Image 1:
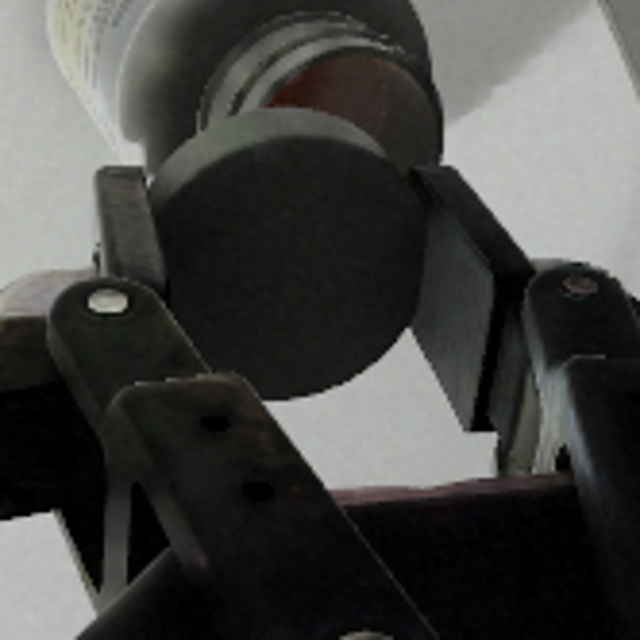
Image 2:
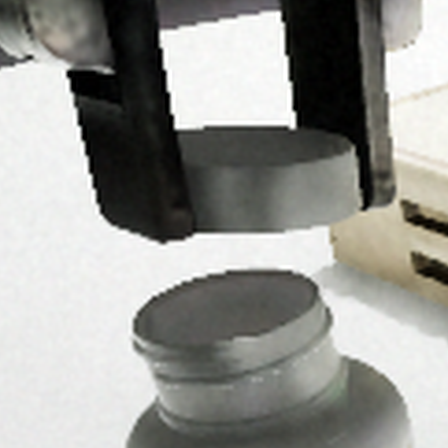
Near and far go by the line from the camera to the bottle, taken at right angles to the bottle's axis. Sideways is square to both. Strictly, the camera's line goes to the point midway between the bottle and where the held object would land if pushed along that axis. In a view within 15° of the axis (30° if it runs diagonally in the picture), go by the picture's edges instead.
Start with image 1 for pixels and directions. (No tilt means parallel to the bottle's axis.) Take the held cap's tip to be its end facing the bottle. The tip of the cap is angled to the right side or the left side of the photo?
It is angled to the right side.
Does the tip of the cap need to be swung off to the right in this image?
No.
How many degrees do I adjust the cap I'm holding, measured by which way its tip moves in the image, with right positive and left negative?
-7°
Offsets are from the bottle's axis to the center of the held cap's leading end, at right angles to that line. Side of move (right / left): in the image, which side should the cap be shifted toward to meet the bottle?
Right
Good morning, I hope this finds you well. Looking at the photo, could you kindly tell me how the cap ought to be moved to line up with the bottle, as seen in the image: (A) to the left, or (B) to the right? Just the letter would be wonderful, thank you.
B
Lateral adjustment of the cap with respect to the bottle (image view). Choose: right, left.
Right
